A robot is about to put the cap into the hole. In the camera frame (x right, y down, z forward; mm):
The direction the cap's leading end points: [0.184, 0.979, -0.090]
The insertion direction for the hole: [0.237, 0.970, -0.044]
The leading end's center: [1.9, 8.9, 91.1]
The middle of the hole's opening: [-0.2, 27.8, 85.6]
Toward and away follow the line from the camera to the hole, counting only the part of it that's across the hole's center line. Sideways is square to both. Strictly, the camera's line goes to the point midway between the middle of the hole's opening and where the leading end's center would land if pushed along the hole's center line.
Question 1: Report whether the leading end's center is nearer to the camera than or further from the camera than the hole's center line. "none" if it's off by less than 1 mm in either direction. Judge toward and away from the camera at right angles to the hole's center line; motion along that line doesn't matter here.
Further

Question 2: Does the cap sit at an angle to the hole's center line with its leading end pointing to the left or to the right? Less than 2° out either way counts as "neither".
Left

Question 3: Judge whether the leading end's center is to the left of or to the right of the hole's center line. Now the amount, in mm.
6.7 mm right

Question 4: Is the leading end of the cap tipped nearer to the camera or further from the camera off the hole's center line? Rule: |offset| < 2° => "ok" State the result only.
Nearer
